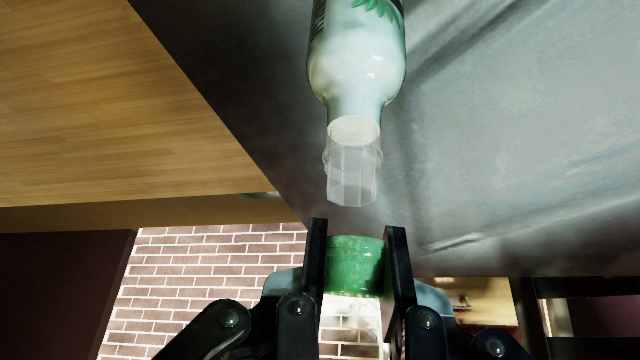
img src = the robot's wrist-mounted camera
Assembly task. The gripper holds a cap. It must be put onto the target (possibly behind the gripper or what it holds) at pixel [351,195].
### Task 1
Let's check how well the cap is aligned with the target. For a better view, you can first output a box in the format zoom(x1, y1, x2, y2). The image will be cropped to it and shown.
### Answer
zoom(240, 120, 440, 320)
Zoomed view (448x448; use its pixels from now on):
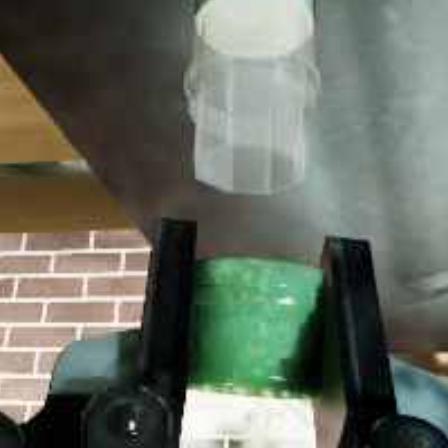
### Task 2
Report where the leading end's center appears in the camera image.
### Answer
(255, 272)
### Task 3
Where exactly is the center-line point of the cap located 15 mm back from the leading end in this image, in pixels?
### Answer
(250, 362)
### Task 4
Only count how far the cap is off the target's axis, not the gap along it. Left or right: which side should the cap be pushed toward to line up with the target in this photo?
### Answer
left
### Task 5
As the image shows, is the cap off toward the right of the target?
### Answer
Yes
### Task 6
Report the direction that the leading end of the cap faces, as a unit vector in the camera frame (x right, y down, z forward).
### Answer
[0.08, -0.94, 0.32]
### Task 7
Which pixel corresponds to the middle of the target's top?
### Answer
(248, 170)
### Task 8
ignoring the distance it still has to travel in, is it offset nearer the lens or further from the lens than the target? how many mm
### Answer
further from the lens, 2.3 mm
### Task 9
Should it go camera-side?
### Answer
Yes.
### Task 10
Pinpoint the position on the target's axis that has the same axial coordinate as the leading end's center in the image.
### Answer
(245, 267)
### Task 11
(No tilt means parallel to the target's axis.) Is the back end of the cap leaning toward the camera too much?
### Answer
No
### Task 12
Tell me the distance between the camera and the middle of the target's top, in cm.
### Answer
16.0 cm
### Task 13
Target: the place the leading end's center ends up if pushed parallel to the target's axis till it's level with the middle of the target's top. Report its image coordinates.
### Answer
(258, 176)
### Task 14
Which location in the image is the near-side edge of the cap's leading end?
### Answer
(255, 257)
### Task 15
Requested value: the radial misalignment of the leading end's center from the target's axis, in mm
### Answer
2.8 mm
